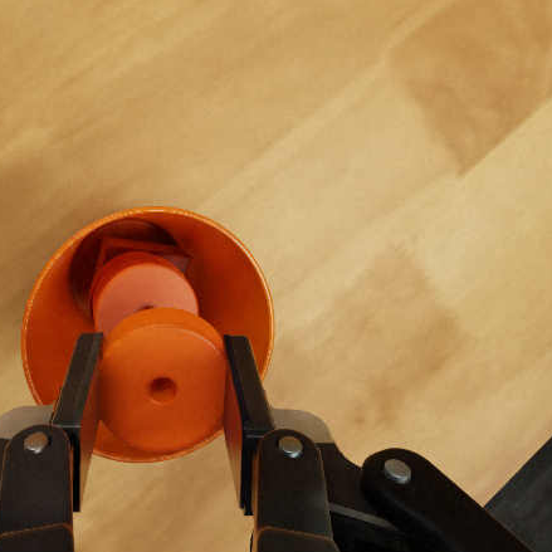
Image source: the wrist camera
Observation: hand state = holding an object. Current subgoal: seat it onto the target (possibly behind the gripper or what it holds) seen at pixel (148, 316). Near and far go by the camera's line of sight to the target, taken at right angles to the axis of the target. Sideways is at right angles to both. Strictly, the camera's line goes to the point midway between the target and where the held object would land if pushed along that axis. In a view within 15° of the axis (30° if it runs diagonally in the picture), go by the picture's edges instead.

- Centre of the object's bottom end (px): (163, 368)
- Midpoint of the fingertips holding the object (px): (162, 364)
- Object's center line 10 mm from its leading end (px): (163, 390)
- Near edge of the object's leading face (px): (137, 311)
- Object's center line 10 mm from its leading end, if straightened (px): (169, 383)
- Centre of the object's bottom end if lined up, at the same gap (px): (164, 354)
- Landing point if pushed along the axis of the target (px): (146, 327)
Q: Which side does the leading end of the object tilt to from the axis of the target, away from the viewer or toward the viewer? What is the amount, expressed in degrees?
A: Toward, 6°
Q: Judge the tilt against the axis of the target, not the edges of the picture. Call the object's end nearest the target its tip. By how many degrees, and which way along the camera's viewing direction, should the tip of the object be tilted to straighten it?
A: 6° away from the camera
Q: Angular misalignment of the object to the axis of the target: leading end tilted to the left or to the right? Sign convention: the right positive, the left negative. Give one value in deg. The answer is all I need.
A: 13
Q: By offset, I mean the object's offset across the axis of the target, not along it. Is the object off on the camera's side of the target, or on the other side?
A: the other side
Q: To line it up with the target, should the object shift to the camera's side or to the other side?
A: the camera's side
